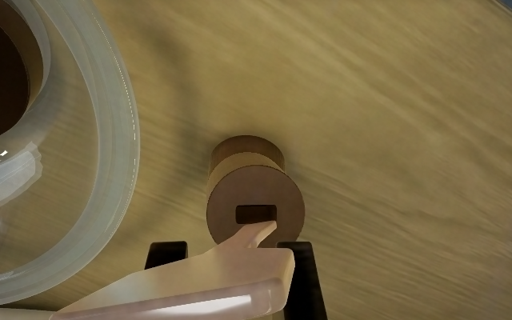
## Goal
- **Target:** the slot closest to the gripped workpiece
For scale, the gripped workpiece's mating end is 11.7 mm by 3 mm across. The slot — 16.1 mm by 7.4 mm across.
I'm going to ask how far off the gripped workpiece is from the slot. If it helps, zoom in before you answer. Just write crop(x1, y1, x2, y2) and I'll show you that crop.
crop(200, 180, 300, 280)
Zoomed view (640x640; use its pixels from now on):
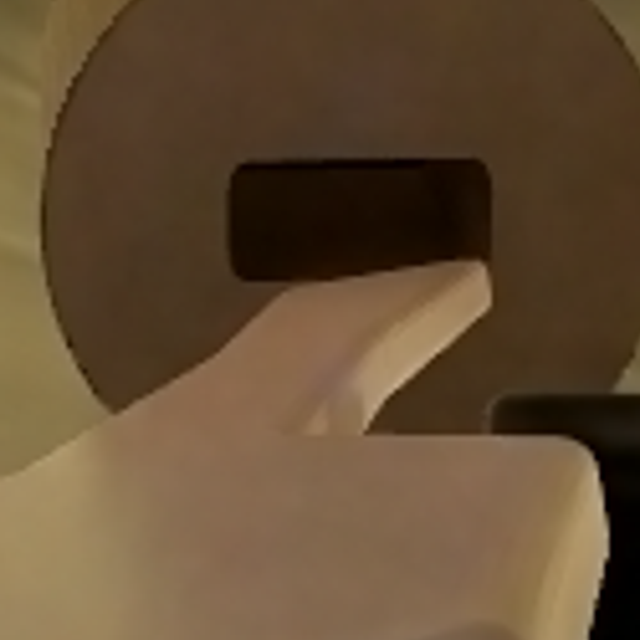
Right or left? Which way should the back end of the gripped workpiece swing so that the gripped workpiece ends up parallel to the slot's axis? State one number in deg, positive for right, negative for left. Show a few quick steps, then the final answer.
Leading end at [388, 298]
50 mm back along its center line: [315, 363]
If it were straight, that would be at [507, 587]
The difference has a component of 188.7 px left
At about 23.89 px/mm, that's 188.7 / 23.89 = 7.9 mm
Its back end leans asin(7.9 / 50) = 9° that way, so its leading end points right
Final answer: 9
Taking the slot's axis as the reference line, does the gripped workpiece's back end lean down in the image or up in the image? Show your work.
Leading end at [388, 298]
50 mm back along its center line: [315, 363]
If it were straight, that would be at [507, 587]
The difference has a component of 218.7 px up in the image
At about 23.34 px/mm, that's 218.7 / 23.34 = 9.4 mm
Its back end leans asin(9.4 / 50) = 11° that way, so its leading end points down in the image
Final answer: up
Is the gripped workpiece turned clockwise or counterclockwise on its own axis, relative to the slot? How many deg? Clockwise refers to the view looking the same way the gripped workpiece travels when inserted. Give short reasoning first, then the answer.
Across its leading end, its midline runs from [383, 271] to [392, 325]
Matched to the slot, that would run from [387, 271] to [388, 325]
So it's rolled about 9° counterclockwise
Final answer: counterclockwise, 9°
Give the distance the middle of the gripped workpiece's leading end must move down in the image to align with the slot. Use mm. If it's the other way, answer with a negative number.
-0.7
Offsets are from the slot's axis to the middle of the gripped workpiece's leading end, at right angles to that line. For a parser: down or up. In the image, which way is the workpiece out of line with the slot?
down
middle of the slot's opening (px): [360, 219]
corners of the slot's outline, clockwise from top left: [227, 162], [492, 157], [491, 276], [227, 282]
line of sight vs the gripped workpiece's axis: 5°
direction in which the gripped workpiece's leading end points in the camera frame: [0.07, 0.07, 1.00]
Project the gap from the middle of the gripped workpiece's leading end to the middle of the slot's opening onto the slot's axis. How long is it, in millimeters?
Hard to tell when looking along the axis: probably 7 to 29 mm. A look from the side would help.
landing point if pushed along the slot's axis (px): [360, 231]
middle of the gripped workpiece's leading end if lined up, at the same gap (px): [387, 285]
